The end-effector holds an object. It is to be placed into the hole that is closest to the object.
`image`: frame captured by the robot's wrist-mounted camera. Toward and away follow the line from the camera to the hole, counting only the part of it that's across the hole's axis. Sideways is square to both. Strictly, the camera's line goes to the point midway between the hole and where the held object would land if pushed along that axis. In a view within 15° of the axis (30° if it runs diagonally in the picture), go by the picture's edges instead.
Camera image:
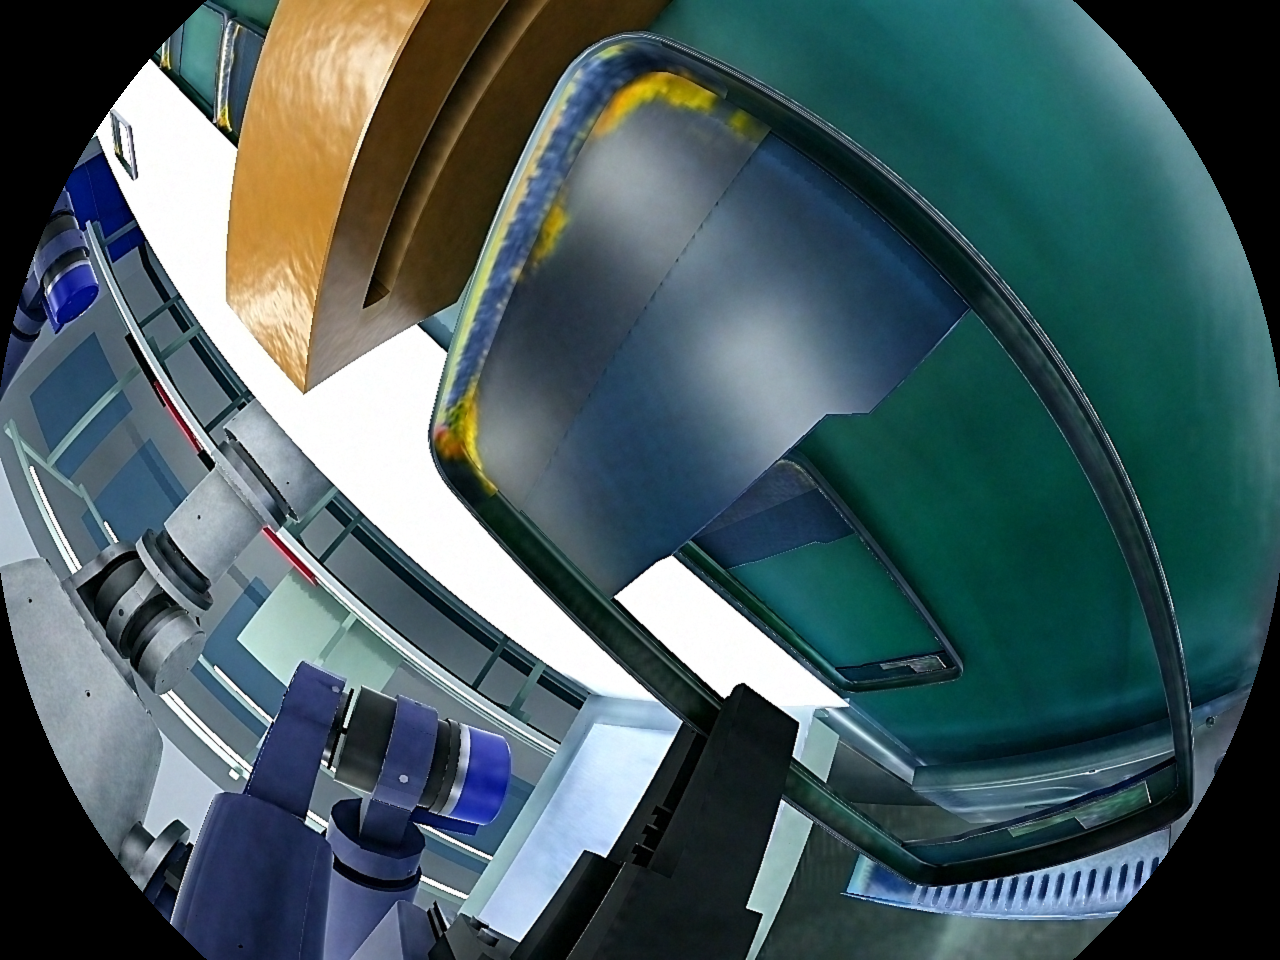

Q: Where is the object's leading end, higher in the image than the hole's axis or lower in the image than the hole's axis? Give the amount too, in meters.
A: 0.0090 m lower
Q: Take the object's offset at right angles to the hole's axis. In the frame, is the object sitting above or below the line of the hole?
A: Below
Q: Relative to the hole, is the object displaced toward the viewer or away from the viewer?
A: Toward the viewer
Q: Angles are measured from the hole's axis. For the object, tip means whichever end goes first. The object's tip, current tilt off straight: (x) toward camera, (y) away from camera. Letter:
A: y
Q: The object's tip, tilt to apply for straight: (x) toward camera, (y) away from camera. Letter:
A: x
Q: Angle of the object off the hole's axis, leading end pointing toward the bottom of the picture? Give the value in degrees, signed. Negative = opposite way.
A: +1
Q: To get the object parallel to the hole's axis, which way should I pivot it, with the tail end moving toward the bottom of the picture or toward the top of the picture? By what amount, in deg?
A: 1° down
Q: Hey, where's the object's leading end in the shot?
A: (486, 281)
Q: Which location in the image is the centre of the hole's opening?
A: (430, 161)
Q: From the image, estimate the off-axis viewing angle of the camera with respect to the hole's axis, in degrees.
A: 55
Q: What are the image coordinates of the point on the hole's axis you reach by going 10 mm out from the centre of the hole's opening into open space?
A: (463, 187)
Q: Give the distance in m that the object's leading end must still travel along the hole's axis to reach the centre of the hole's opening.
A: 0.0324 m
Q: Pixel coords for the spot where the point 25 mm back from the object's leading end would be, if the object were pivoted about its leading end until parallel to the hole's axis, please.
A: (614, 397)
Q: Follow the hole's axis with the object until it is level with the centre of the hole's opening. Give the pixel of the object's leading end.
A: (358, 170)
